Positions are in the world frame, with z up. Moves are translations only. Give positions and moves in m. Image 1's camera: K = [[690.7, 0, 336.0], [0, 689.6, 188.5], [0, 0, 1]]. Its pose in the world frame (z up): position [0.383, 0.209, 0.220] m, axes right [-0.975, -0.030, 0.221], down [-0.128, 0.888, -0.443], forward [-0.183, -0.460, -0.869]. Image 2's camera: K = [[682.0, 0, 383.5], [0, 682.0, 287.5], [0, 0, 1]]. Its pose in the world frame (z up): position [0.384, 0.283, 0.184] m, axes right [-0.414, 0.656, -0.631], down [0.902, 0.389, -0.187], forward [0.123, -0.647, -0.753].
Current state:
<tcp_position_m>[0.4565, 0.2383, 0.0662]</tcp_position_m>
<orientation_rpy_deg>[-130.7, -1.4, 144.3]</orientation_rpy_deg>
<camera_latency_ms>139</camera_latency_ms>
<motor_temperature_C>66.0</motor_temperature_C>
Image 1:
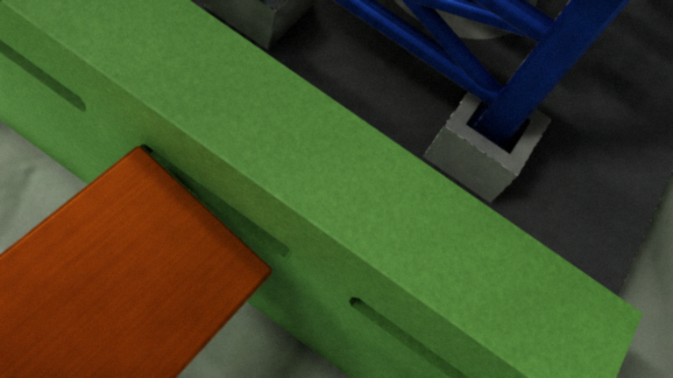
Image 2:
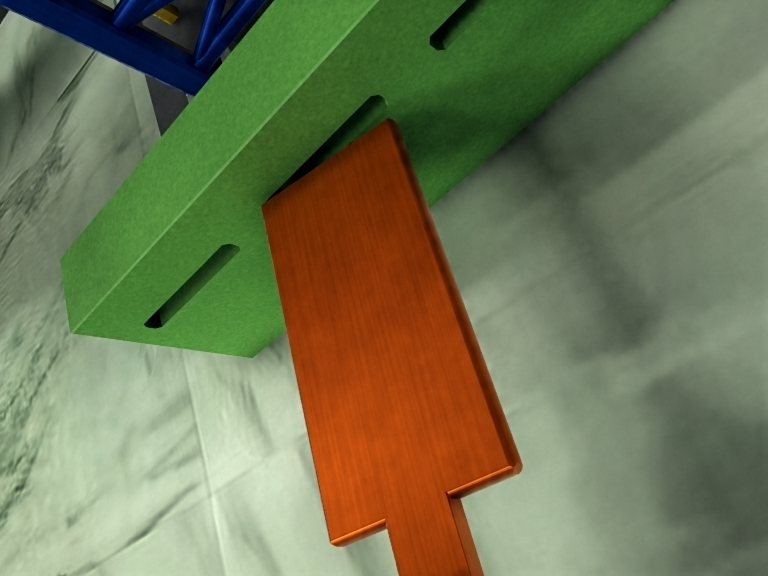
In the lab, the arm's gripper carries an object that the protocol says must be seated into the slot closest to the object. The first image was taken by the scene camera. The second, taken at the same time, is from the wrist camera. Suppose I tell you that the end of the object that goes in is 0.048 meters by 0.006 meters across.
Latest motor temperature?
66.0 C
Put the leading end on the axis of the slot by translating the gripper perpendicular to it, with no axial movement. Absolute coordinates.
[0.4562, 0.2385, 0.0660]
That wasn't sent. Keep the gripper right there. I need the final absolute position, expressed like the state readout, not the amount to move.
[0.4565, 0.2383, 0.0662]
